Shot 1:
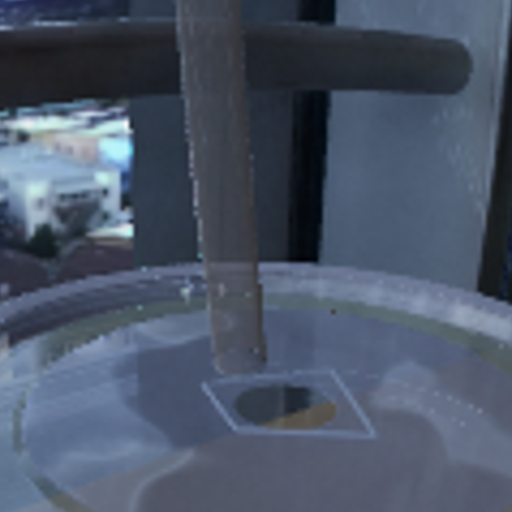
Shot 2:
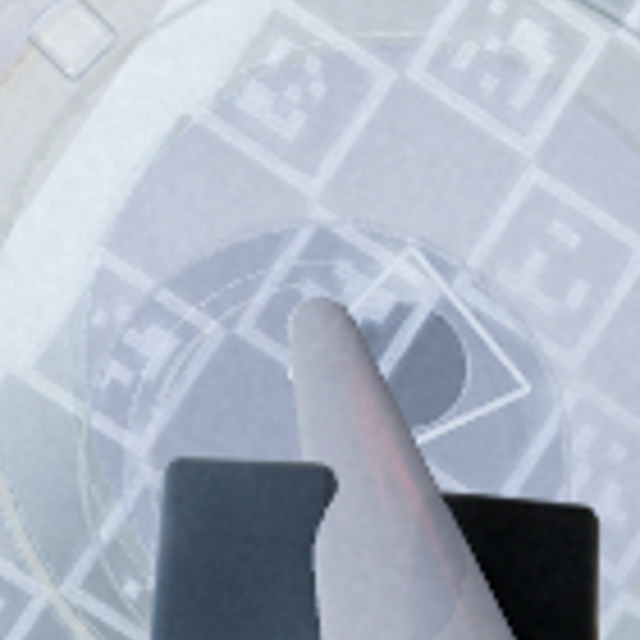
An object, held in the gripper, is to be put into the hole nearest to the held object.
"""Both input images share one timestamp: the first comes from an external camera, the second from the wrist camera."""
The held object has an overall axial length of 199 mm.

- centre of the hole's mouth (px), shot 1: (299, 399)
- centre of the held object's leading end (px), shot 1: (240, 362)
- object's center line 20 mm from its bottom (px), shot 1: (224, 195)
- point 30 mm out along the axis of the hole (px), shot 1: (313, 115)
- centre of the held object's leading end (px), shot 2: (322, 329)
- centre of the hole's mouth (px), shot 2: (417, 354)
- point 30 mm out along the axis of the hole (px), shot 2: (440, 314)
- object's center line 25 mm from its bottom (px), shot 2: (327, 348)
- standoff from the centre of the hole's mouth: 1.7 mm
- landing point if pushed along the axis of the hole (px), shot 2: (321, 331)
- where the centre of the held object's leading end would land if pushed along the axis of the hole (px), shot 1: (240, 376)
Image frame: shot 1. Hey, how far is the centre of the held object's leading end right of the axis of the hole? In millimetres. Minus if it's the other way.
-6.6
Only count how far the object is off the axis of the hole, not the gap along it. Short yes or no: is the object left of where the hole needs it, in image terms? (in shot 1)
Yes
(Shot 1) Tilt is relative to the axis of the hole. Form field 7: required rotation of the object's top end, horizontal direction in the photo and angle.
Right, 5°
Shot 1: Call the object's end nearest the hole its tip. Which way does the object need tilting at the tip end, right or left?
Left
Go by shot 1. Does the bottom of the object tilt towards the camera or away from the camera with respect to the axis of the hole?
away
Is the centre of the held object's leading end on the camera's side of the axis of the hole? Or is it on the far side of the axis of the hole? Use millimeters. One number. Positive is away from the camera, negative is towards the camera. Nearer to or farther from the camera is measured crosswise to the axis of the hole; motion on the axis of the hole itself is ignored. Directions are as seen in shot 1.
5.6
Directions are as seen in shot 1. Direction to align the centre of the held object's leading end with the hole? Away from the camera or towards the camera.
towards
